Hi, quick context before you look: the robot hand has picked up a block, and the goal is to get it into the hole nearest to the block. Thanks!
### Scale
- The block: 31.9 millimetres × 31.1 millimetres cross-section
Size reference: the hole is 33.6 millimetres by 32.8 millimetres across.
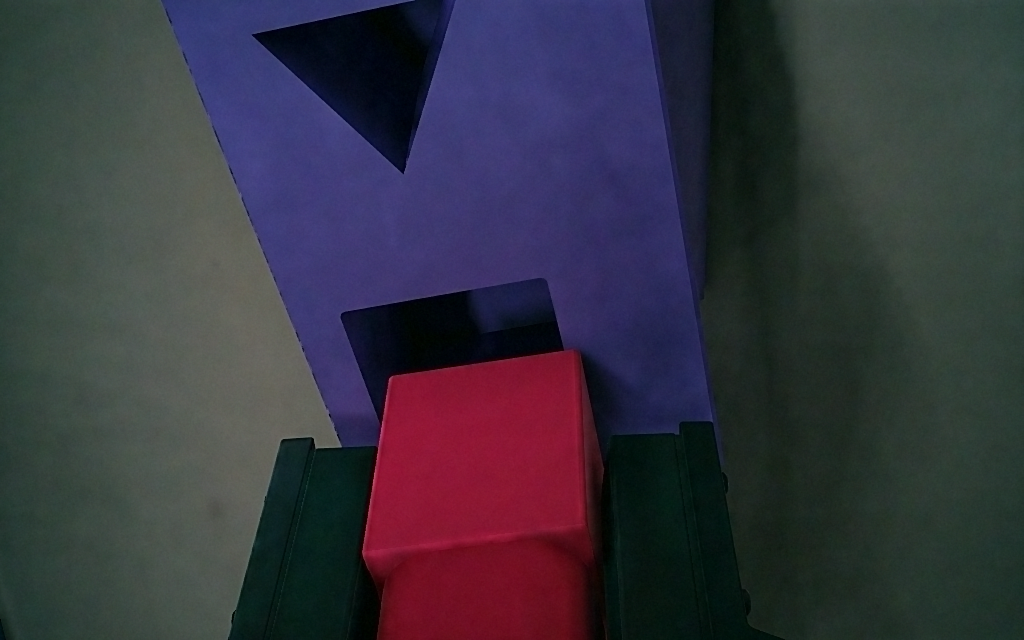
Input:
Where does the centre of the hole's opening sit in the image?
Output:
(466, 378)
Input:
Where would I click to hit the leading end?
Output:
(502, 436)
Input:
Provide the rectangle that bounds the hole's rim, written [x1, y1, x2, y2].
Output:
[338, 276, 586, 469]
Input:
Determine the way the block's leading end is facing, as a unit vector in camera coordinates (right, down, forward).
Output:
[0.02, -0.58, 0.81]
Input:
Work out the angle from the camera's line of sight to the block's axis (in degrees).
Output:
41.1 deg
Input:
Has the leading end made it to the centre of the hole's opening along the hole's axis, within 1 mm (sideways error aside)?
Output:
yes
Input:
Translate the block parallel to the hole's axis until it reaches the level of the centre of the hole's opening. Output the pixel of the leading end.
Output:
(502, 434)
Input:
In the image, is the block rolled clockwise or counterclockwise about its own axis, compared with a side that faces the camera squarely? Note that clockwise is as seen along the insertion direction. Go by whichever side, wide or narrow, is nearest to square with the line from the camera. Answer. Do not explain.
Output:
counterclockwise
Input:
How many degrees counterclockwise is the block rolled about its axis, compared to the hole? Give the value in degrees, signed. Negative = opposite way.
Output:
-1.3
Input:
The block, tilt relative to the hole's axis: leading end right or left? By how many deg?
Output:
0.0 deg
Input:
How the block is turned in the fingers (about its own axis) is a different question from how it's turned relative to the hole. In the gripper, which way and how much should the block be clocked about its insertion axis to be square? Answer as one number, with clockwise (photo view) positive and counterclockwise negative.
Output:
7.2°
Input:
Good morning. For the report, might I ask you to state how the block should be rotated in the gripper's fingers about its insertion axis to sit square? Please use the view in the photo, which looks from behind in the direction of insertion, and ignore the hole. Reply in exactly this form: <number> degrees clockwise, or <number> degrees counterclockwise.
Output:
7.2 degrees clockwise
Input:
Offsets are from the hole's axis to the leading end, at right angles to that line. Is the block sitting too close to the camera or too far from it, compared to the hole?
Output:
Too far
